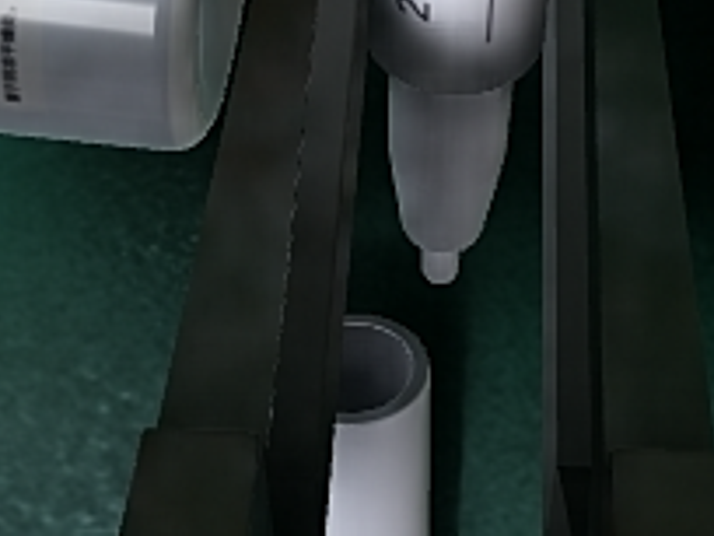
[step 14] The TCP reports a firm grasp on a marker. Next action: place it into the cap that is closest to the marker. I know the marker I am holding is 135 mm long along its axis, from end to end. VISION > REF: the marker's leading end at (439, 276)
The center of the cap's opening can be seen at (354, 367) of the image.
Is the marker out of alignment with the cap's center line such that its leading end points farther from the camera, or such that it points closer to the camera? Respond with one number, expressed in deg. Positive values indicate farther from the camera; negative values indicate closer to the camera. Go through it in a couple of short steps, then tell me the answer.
If it were straight, the marker would be seen about 48° from end-on
It's seen about 36° from end-on
Its back end leans 48 - 36 = 12° closer to the camera, so its leading end points farther from the camera
Answer: 12
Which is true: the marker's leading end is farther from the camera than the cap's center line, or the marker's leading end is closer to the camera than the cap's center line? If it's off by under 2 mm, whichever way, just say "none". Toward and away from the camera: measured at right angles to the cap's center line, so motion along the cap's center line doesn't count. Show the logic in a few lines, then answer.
Leading end at (439, 276), cap at (354, 367)
Gap along the axis ≈ 16.2 mm
Pushed straight in, it lands at (440, 410)
Its miss has a component of 46.6 px closer to the camera
Scale that way ≈ 7.93 px/mm
Offset = 46.6 / 7.93 = 5.9 mm
Answer: Closer
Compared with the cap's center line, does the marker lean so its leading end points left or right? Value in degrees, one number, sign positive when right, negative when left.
-2
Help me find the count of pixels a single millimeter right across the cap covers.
10.3
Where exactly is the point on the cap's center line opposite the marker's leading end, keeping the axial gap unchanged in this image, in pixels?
(349, 235)
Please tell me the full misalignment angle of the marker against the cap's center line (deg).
12°
